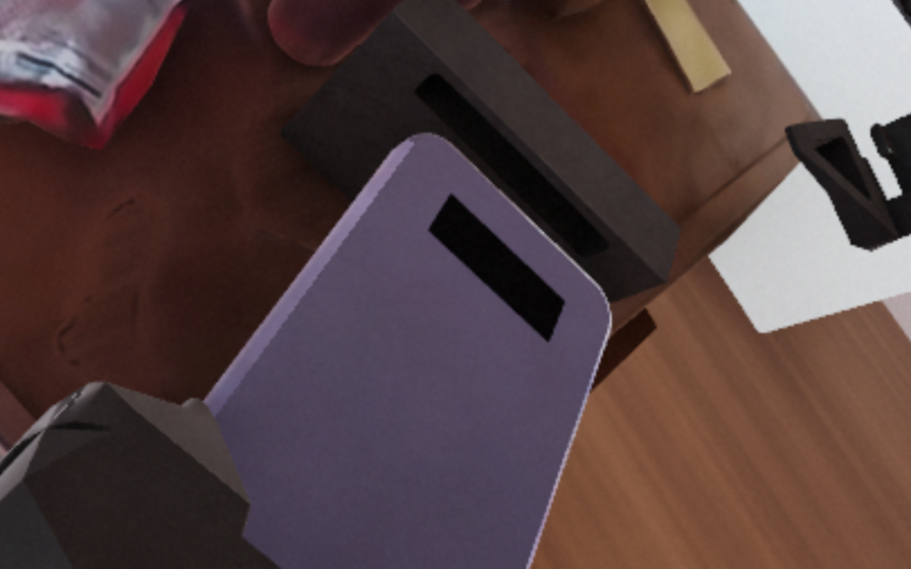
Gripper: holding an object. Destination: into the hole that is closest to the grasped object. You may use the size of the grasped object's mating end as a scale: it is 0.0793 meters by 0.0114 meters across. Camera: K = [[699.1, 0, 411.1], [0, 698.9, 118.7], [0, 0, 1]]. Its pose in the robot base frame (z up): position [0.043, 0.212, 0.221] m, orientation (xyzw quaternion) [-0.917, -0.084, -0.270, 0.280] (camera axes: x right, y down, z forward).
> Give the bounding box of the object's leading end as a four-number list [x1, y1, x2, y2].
[419, 128, 609, 299]

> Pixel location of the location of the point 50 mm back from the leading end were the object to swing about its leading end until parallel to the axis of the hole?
(443, 355)

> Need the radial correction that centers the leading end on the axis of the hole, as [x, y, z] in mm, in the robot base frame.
[-3.1, 1.9, -11.4]

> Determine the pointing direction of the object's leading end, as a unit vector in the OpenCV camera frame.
[0.46, -0.60, 0.65]

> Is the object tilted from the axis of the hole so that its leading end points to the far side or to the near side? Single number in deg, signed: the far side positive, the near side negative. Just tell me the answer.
-5

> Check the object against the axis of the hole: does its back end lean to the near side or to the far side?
Far side

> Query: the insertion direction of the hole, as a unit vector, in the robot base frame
[0.52, 0.85, 0.00]

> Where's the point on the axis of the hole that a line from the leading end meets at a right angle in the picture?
(481, 223)

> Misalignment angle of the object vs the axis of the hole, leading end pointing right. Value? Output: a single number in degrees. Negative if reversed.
0

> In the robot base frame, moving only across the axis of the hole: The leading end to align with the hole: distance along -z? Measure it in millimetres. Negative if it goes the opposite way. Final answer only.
11.4

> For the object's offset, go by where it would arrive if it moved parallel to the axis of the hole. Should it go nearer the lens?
No

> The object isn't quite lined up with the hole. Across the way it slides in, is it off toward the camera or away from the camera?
toward

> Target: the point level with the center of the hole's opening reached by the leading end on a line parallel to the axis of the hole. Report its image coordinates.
(544, 160)

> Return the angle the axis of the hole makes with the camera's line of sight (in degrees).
43°

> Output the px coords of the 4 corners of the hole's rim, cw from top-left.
(412, 90), (436, 69), (614, 246), (583, 259)

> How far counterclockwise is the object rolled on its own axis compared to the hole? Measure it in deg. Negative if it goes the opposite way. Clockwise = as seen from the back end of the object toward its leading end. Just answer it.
-1

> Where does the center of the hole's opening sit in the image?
(512, 168)

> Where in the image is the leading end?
(514, 218)
